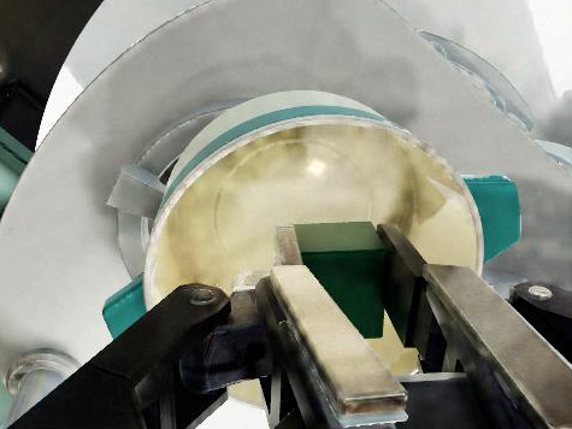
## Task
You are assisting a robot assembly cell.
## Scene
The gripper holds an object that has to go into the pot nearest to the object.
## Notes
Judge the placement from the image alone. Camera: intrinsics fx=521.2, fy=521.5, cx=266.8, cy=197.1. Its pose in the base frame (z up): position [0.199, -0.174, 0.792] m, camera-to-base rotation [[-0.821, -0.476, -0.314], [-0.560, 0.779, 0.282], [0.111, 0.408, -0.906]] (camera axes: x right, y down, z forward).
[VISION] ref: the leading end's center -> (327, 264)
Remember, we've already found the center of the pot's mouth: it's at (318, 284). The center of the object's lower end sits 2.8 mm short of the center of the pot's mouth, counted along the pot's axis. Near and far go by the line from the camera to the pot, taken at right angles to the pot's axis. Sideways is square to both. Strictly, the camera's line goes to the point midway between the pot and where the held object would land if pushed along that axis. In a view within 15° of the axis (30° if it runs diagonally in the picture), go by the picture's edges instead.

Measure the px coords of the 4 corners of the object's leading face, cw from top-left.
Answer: (285, 223), (371, 220), (367, 301), (286, 305)
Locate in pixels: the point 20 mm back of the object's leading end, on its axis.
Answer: (337, 294)
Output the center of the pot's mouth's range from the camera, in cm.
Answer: 19.3 cm
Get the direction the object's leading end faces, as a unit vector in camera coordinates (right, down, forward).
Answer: [-0.05, -0.36, 0.93]
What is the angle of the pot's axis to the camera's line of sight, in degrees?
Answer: 36°
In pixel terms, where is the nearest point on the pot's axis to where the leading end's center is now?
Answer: (320, 289)
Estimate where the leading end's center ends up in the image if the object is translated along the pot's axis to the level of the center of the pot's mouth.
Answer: (326, 260)
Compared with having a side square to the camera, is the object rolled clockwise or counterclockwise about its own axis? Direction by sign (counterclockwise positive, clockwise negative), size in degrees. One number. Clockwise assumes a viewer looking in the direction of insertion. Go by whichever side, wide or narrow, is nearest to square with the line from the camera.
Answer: -17
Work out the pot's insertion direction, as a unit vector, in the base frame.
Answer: [0.00, 0.00, -1.00]
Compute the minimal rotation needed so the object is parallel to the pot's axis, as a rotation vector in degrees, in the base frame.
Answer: [-1, -5, 0]
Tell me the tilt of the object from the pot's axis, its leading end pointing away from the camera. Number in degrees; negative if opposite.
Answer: 4
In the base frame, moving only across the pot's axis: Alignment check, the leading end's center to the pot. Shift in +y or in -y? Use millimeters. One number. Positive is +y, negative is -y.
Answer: 9.8
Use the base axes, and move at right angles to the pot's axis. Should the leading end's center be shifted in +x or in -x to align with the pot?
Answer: -x
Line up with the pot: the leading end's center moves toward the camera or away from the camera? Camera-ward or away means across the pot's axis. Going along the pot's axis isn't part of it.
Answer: away
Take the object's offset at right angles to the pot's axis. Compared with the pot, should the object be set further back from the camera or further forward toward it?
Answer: Further back
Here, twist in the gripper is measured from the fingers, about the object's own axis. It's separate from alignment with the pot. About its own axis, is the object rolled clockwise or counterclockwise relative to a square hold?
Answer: counterclockwise
